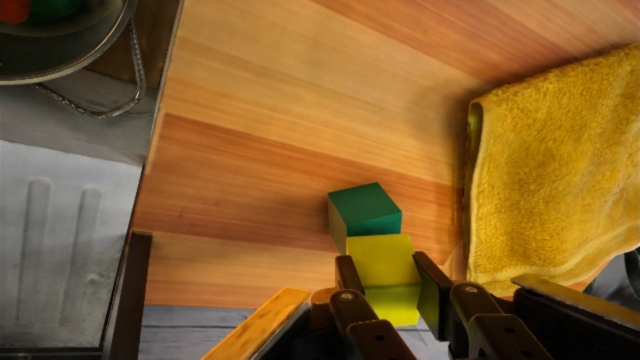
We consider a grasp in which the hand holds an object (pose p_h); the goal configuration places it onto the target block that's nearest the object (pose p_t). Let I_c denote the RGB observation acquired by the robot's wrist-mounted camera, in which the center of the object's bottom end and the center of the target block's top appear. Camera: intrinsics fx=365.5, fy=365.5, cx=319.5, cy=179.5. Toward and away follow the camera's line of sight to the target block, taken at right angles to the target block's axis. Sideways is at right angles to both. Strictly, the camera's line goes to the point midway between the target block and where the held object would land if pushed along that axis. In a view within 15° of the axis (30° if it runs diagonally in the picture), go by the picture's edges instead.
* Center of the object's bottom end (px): (375, 256)
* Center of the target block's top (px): (374, 241)
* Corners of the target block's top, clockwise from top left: (346, 225), (403, 211), (399, 255), (347, 269)
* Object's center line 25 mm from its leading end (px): (385, 299)
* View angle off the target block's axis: 49°
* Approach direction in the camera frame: [-0.30, -0.52, 0.80]
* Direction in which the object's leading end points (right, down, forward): [-0.05, -0.58, 0.81]
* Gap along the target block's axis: 6 mm
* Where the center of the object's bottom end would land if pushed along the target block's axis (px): (370, 247)
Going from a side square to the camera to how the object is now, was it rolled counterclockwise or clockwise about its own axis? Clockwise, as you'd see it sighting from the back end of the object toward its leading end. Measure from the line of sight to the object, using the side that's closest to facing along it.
Clockwise
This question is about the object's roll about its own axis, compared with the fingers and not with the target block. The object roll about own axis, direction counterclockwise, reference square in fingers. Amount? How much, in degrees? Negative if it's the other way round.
2
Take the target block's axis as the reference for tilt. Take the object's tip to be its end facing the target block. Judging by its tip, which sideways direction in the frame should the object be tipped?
Left
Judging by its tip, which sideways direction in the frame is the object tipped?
Right
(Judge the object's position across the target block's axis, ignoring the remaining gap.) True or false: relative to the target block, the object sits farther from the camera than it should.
True
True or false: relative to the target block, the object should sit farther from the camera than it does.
False
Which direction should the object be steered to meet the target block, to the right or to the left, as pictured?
It should be steered to the right.
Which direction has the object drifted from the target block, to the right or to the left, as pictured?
It has drifted to the left.
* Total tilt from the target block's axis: 15°
